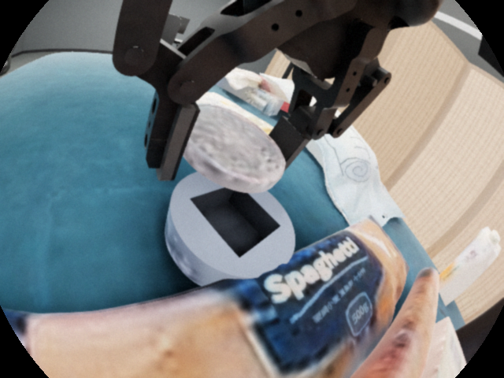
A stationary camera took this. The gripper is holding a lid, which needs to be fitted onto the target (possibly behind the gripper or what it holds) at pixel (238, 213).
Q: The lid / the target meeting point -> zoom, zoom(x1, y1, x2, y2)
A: zoom(100, 20, 400, 320)
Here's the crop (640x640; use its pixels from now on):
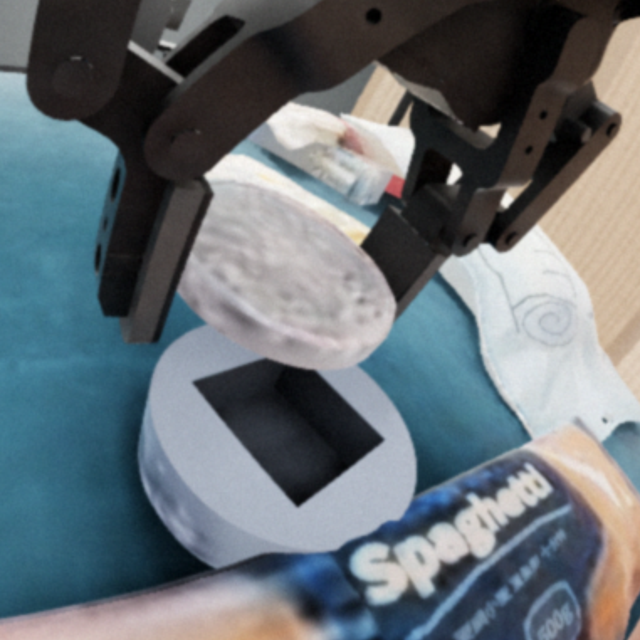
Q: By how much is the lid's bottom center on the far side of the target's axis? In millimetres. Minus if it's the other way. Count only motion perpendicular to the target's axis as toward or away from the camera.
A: 28.8
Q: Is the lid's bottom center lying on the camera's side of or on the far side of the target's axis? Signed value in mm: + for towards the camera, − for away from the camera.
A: -28.8
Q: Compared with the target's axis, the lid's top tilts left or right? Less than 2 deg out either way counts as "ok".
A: right
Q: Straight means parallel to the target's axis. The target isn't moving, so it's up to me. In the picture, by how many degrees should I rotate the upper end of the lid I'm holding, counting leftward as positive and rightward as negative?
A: 6°
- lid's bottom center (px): (278, 269)
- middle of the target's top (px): (296, 414)
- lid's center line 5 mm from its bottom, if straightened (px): (287, 252)
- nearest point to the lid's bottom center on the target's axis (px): (324, 370)
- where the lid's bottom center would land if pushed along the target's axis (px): (259, 310)
